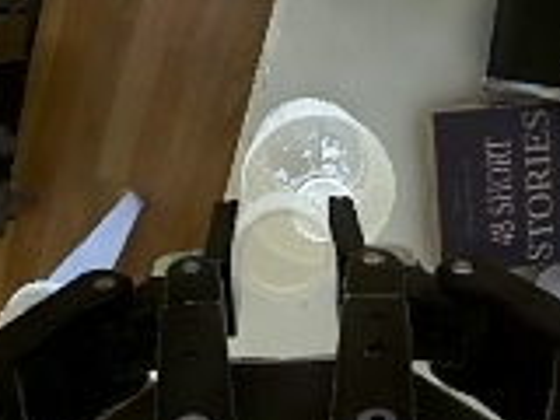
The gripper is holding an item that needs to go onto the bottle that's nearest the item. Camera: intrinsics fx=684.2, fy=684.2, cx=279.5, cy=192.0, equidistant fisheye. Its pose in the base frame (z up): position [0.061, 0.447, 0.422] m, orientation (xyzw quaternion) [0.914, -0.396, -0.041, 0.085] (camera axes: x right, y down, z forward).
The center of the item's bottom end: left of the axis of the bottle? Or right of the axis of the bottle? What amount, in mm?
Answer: 13.9 mm left

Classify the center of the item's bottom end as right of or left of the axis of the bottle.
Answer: left

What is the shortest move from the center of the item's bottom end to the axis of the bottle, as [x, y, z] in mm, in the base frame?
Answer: [7.3, -12.2, 0.0]

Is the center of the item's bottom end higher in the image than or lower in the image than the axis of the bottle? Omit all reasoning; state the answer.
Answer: higher

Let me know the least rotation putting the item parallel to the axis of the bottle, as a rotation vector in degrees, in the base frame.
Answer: [-3, 3, 0]

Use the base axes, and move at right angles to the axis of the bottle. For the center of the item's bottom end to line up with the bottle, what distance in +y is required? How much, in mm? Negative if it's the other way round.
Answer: -12.2

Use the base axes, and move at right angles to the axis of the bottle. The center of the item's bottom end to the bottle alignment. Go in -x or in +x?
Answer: +x

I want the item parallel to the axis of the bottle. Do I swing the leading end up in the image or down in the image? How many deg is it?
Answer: 4.4 degrees down

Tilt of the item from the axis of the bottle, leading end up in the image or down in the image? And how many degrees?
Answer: 4.4 degrees up

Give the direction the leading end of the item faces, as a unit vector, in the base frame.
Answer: [0.05, 0.06, -1.00]

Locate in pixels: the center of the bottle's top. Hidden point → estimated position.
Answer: (324, 211)

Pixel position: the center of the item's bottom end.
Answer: (284, 240)

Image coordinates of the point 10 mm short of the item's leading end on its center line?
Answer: (284, 253)

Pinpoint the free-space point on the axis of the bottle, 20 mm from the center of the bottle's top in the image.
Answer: (328, 225)

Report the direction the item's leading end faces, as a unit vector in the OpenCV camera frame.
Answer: [0.00, -0.26, 0.97]

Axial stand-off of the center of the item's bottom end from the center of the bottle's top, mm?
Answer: Unclear from nearly end-on: probably 29 to 54 mm. A look from the side would help.

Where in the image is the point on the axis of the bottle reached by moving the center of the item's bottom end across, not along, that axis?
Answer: (334, 250)

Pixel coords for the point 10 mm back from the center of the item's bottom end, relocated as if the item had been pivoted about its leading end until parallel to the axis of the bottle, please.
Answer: (284, 250)

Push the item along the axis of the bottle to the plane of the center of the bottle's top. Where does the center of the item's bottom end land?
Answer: (284, 203)
